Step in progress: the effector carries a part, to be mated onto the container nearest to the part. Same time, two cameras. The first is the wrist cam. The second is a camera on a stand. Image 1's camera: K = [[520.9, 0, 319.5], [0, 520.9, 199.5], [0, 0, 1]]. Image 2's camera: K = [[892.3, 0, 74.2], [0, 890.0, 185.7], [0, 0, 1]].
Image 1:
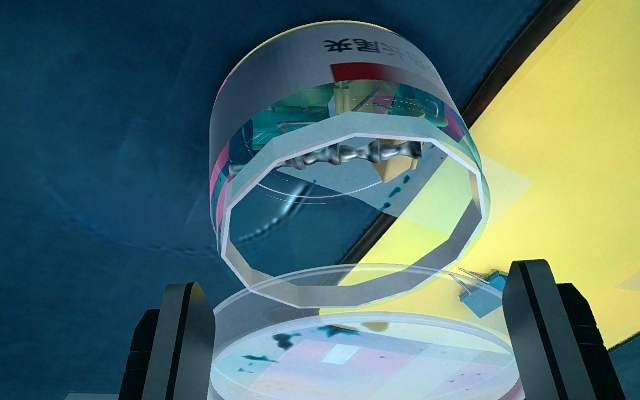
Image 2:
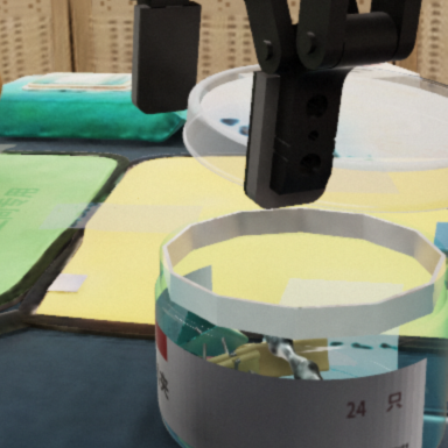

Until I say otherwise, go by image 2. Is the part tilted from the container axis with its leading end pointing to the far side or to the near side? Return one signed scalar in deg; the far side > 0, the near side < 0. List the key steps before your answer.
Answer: If it were straight, the part would be seen about 75° from end-on
It's seen about 69° from end-on
Its rear end leans 75 - 69 = 6° to the near side, so its leading end points to the far side
Final answer: 6

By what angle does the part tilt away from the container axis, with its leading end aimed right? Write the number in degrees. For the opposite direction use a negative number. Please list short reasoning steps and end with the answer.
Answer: Leading end at (338, 145)
10 mm back along its center line: (342, 117)
If it were straight, that would be at (338, 115)
The difference has a component of 3.6 px right
At about 3.17 px/mm, that's 3.6 / 3.17 = 1.1 mm
Its rear end leans asin(1.1 / 10) = 6° that way, so its leading end points left
Final answer: -6

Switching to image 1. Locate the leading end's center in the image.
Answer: (361, 351)

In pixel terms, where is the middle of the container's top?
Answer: (356, 236)

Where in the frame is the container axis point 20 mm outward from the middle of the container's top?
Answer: (368, 283)

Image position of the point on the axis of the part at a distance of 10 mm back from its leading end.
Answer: (363, 382)

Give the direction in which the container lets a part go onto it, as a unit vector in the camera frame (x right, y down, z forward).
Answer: [-0.14, -0.72, 0.68]

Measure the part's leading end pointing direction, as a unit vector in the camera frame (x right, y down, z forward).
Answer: [0.00, -0.76, 0.65]

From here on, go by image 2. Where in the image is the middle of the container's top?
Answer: (297, 250)

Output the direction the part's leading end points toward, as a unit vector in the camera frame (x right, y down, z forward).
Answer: [-0.02, 0.91, 0.41]

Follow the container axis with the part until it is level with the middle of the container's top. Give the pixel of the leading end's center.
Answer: (335, 250)

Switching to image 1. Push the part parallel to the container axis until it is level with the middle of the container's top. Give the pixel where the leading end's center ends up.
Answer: (341, 258)

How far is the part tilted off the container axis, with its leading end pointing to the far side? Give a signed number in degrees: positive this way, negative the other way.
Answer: -1

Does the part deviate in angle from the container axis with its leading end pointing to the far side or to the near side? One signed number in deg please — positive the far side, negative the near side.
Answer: -1
